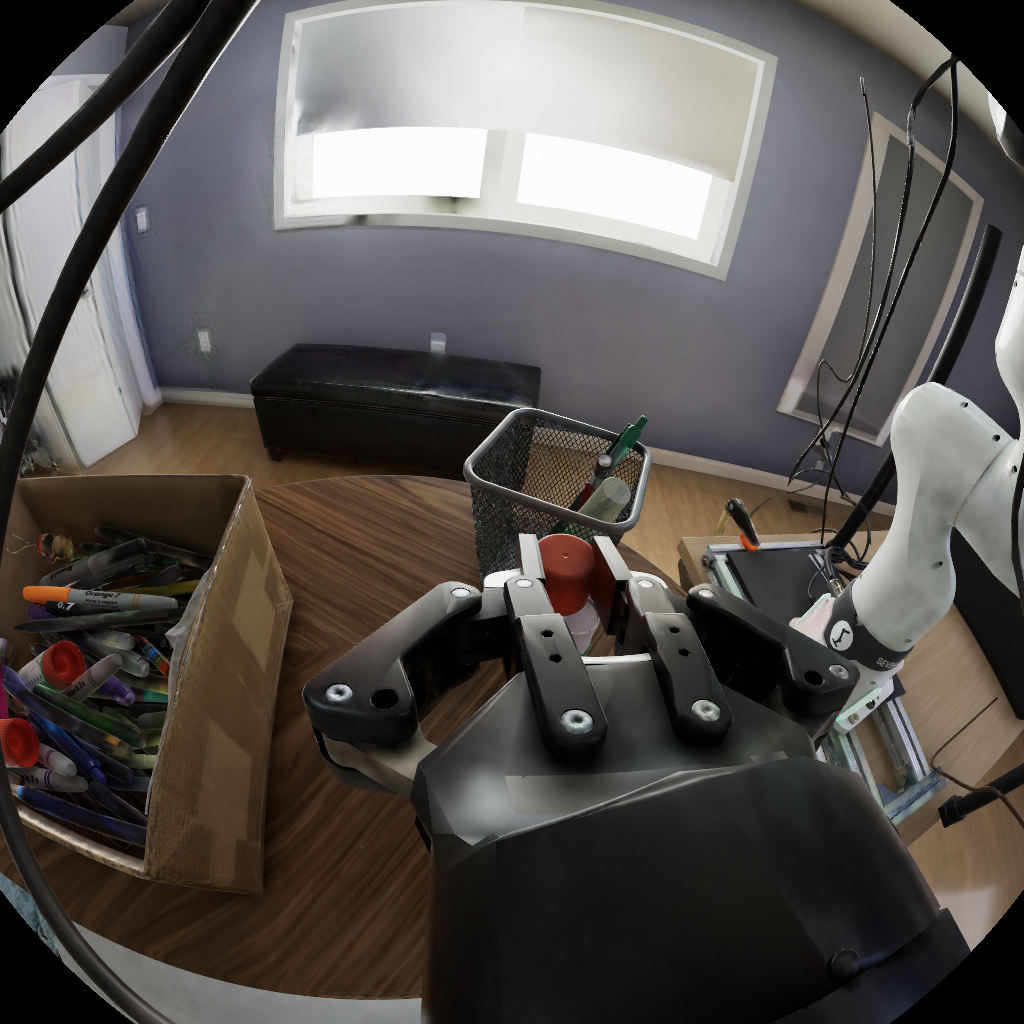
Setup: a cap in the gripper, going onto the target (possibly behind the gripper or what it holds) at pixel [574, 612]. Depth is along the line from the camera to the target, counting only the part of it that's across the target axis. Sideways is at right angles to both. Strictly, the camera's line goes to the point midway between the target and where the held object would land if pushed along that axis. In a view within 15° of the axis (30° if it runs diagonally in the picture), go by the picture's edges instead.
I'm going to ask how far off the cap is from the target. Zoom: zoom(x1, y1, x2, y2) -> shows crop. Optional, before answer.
zoom(460, 520, 650, 710)
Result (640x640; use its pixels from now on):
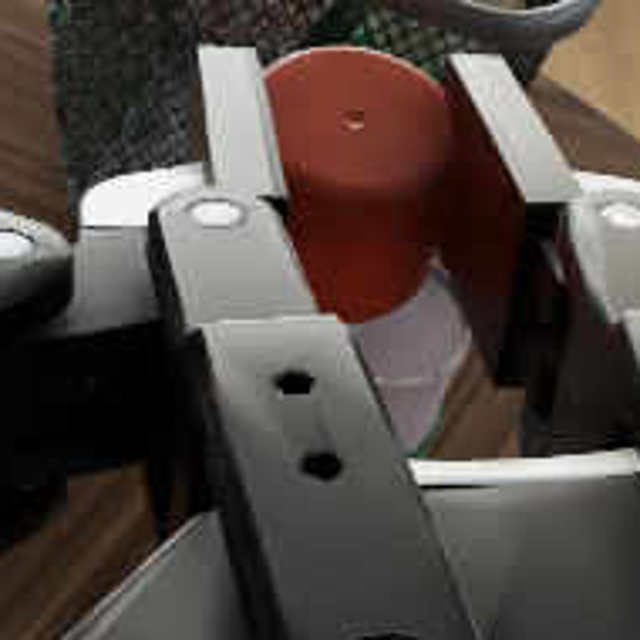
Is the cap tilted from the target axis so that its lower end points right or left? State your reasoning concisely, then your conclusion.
Lower end at [327, 240]
20 mm back along its center line: [353, 127]
If it were straight, that would be at [364, 131]
The difference has a component of 12.2 px left
At about 8.82 px/mm, that's 12.2 / 8.82 = 1.4 mm
Its back end leans asin(1.4 / 20) = 4° that way, so its lower end points right
=> right
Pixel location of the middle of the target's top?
[386, 310]
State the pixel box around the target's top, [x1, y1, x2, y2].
[299, 239, 473, 385]
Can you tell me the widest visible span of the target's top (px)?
178 px
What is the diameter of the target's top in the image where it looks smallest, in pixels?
140 px
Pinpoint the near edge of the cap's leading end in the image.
[294, 319]
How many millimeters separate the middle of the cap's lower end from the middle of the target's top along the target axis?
12.2 mm
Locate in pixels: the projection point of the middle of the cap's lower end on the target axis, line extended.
[410, 253]
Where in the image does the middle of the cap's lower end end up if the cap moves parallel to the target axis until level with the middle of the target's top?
[307, 298]
